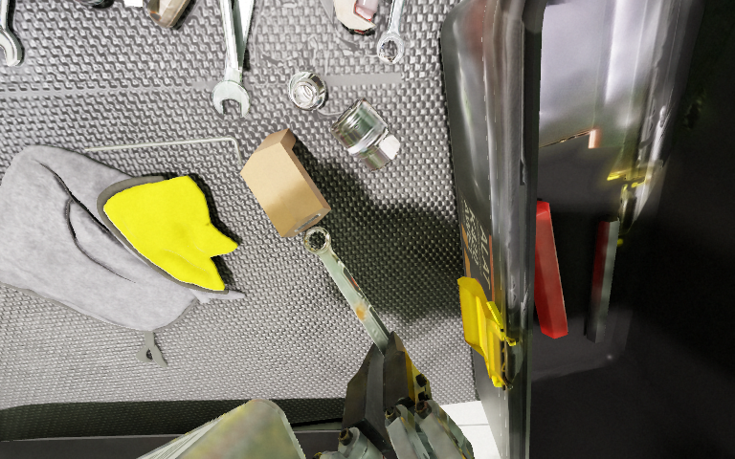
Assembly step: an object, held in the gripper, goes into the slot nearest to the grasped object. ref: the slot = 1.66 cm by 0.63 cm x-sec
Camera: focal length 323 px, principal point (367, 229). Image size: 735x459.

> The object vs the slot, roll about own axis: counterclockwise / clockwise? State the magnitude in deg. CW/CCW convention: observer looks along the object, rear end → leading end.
clockwise, 9°

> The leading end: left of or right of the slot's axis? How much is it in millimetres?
left, 0.7 mm

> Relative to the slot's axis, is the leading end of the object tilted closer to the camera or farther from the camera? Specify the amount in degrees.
farther, 2°

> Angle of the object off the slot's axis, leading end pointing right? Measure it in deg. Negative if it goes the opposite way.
1

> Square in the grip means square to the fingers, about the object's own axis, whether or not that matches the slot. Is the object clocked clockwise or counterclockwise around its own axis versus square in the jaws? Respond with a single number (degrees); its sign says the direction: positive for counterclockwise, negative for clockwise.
-14

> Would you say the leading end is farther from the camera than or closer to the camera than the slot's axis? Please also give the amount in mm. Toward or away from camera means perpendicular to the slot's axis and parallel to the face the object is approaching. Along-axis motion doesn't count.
Can't tell exactly from this view: somewhere between 2.0 mm closer and 10.0 mm farther. A closer look or another angle would help.
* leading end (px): (310, 228)
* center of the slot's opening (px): (307, 222)
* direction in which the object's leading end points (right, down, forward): [-0.54, -0.83, 0.12]
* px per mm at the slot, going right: 1.7
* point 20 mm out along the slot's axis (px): (326, 251)
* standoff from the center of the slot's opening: 3.4 mm
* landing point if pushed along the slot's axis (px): (306, 224)
